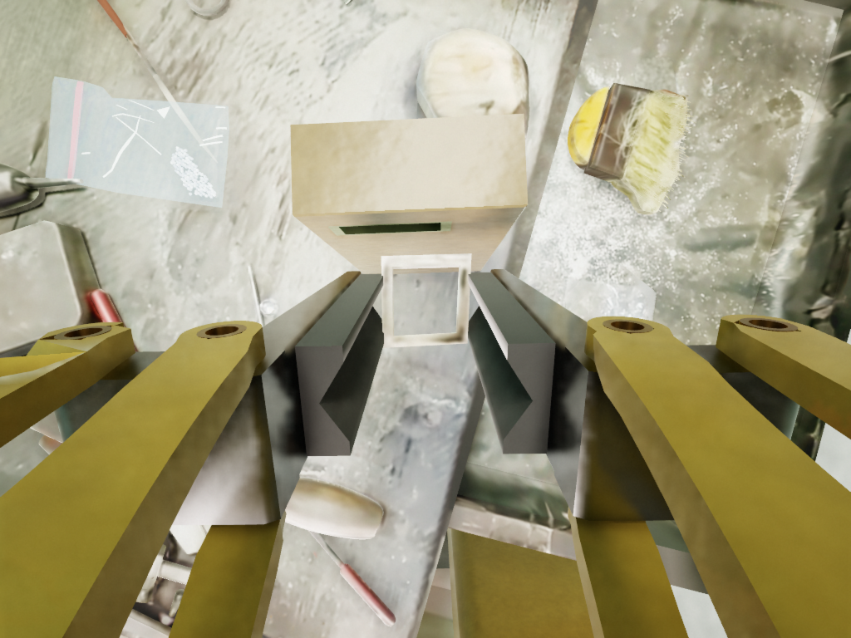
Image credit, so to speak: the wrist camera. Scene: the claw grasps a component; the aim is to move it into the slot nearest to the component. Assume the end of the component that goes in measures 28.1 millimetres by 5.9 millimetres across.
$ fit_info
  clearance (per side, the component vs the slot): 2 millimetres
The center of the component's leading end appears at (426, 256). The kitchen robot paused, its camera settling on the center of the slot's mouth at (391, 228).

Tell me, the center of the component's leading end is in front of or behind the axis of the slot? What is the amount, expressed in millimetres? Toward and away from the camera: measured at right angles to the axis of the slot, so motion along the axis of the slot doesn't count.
In front, 3.4 mm
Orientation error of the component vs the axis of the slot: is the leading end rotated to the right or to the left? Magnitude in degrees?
0 deg
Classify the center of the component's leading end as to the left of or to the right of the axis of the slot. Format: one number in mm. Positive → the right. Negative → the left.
10.8
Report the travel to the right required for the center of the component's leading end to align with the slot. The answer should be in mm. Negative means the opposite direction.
-10.8
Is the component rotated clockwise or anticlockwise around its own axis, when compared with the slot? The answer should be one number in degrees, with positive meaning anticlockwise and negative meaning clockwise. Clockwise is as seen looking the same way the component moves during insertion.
-2
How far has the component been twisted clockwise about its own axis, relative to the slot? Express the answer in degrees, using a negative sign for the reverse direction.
2
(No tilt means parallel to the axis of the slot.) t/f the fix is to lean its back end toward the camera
true
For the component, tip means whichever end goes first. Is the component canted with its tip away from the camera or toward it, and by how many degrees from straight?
Tip toward the camera, 2°
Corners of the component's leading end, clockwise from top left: (381, 256), (471, 253), (469, 256), (382, 259)
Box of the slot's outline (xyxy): [338, 222, 441, 234]
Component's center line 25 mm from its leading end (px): (428, 335)
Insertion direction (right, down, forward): [-0.03, -1.00, 0.04]
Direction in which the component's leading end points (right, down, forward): [-0.03, -1.00, 0.00]
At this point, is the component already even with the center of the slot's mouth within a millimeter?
No
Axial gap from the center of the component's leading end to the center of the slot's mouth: 9.9 mm
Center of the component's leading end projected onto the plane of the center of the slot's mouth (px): (425, 225)
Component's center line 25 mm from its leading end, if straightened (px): (429, 335)
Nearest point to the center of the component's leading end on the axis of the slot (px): (392, 259)
